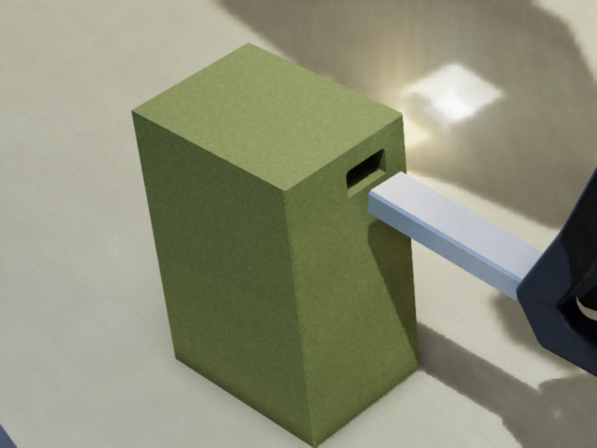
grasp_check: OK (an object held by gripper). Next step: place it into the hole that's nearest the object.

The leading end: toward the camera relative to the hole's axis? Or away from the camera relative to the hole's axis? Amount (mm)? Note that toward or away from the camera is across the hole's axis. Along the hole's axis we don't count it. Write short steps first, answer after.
Leading end at [385, 191], hole at [366, 172]
Gap along the axis ≈ 5.6 mm
Pushed straight in, it lands at [367, 182]
Its miss has a component of 5.5 px away from the camera
Scale that way ≈ 2.55 px/mm
Offset = 5.5 / 2.55 = 2.2 mm
=> 2.2 mm away
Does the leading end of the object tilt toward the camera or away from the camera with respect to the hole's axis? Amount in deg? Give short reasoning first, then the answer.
Leading end at [385, 191]
30 mm back along its center line: [485, 249]
If it were straight, that would be at [485, 241]
The difference has a component of 4.5 px away from the camera
At about 2.4 px/mm, that's 4.5 / 2.4 = 1.9 mm
Its back end leans asin(1.9 / 30) = 4° that way, so its leading end points toward the camera
=> 4° toward
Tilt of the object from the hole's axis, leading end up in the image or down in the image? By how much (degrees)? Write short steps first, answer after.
Leading end at [385, 191]
30 mm back along its center line: [485, 249]
If it were straight, that would be at [485, 241]
The difference has a component of 7.4 px down in the image
At about 4.55 px/mm, that's 7.4 / 4.55 = 1.6 mm
Its back end leans asin(1.6 / 30) = 3° that way, so its leading end points up in the image
=> 3° up
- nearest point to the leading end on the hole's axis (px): [384, 181]
